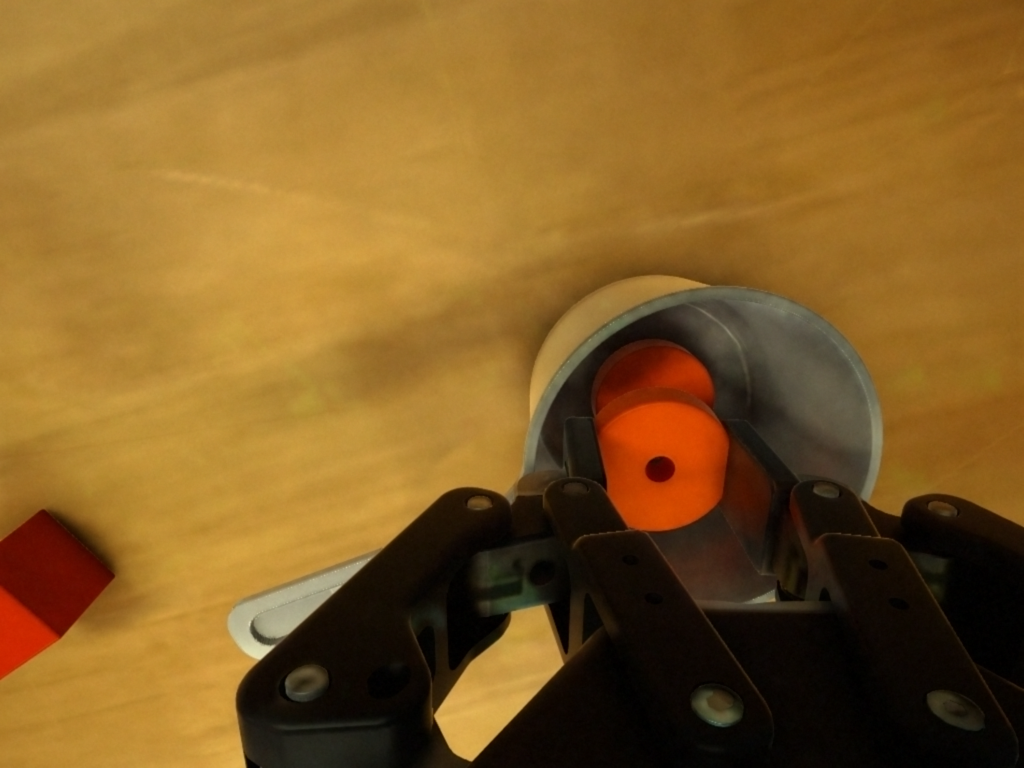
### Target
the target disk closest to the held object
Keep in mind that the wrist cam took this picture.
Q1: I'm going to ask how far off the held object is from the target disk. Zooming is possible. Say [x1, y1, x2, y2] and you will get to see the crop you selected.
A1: [460, 250, 760, 550]
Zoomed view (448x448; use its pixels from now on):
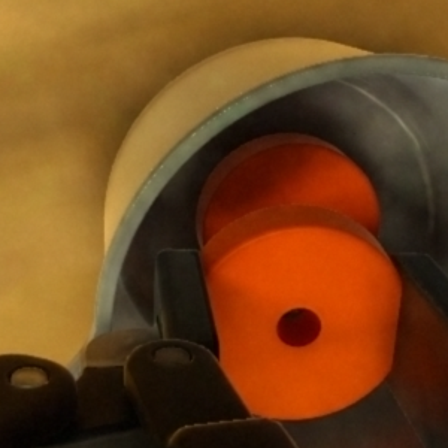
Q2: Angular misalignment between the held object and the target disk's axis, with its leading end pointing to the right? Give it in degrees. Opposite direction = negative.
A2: +4
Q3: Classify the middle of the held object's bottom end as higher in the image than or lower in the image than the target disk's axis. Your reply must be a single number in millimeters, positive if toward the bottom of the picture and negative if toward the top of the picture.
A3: +1.7
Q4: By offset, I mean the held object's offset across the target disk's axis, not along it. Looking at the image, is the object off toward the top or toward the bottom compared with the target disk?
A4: It's off toward the bottom of the image.
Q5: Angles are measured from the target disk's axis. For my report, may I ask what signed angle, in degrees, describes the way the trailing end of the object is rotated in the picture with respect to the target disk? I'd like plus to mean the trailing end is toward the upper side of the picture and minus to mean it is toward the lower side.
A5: -4°
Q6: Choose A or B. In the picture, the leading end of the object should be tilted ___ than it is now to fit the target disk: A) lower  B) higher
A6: A
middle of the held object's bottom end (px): (287, 299)
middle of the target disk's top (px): (292, 231)
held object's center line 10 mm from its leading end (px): (298, 328)
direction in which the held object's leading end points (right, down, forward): [0.02, -0.37, 0.93]
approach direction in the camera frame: [-0.05, -0.31, 0.95]
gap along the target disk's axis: 30.4 mm
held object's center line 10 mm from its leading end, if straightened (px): (302, 324)
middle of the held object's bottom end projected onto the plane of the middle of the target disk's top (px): (249, 239)
